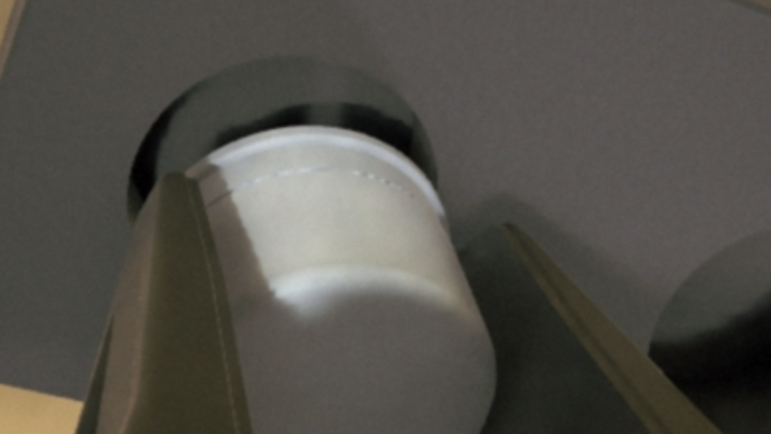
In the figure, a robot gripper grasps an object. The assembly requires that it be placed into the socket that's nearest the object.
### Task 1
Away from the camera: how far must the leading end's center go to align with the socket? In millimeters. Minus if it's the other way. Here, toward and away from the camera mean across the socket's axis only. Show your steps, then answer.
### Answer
Leading end at (297, 255), socket at (285, 199)
Gap along the axis ≈ 6.1 mm
Pushed straight in, it lands at (290, 226)
Its miss has a component of 27.2 px further from the camera
Scale that way ≈ 8.03 px/mm
Offset = 27.2 / 8.03 = 3.4 mm
=> -3.4
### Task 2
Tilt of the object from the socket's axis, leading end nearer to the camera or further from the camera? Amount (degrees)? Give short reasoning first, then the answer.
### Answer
If it were straight, the object would be seen about 32° from end-on
It's seen about 38° from end-on
Its back end leans 38 - 32 = 6° further from the camera, so its leading end points nearer to the camera
=> 6° nearer
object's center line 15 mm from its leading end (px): (318, 349)
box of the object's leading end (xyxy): [141, 124, 446, 372]
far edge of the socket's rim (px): (314, 323)
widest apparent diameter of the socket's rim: 313 px
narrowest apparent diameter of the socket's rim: 269 px
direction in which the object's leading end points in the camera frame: [-0.19, -0.54, 0.82]
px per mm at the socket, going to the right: 9.4
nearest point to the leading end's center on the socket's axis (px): (292, 227)
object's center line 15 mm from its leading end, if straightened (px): (316, 339)
